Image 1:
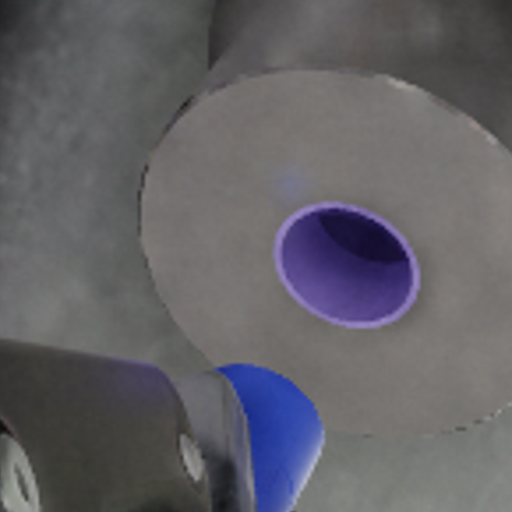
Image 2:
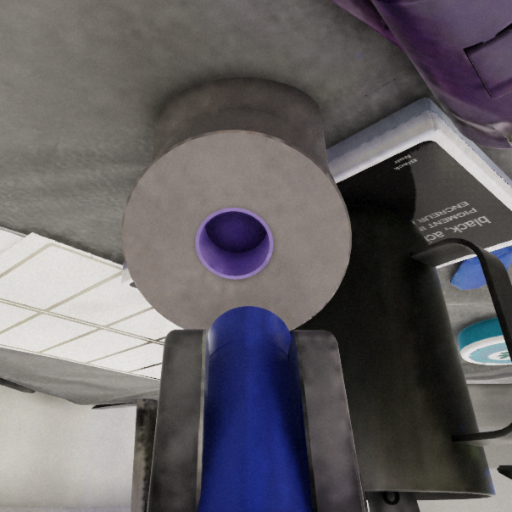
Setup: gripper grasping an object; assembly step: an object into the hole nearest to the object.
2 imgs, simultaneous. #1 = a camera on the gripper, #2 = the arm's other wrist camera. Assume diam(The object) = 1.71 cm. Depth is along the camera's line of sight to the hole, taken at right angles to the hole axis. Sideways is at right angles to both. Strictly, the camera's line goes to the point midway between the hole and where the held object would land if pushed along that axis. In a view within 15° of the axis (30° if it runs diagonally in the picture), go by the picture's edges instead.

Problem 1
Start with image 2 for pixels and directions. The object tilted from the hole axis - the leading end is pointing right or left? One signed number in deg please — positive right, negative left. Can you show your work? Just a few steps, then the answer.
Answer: Leading end at (249, 342)
30 mm back along its center line: (251, 465)
If it were straight, that would be at (245, 465)
The difference has a component of 6.0 px right
At about 6.9 px/mm, that's 6.0 / 6.9 = 0.9 mm
Its rear end leans asin(0.9 / 30) = 2° that way, so its leading end points left
So: -2
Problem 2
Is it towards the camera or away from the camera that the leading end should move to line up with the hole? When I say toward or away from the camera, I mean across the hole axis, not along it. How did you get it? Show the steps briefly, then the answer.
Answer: Image 2: leading end at (249, 342), hole at (234, 244)
Image 1: leading end at (257, 419), hole at (345, 266)
Let g be the gap along the axis, d the offset away from image 2's camera, and s the offset to the right in image 2
s ≈ 5.1 mm
In image 2 it looks 19.3 mm out along the axis: 0.41 g + 0.91 d - 0.04 s = 19.3
In image 1 it looks 21.3 mm out along the axis: 0.64 g - 0.49 d - 0.59 s = 21.3
Solving: g = 40.4 mm, d = 3.2 mm
So: towards
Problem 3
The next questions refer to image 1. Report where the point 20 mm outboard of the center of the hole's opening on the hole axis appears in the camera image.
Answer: (301, 352)
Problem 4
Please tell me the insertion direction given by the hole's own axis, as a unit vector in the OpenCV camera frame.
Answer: [0.28, -0.54, 0.79]
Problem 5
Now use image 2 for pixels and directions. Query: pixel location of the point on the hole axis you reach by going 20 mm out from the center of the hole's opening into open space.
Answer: (230, 278)
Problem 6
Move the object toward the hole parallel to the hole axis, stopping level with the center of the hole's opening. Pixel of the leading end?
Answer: (251, 255)
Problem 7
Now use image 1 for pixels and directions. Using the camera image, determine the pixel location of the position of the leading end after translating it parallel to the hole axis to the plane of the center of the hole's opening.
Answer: (355, 235)
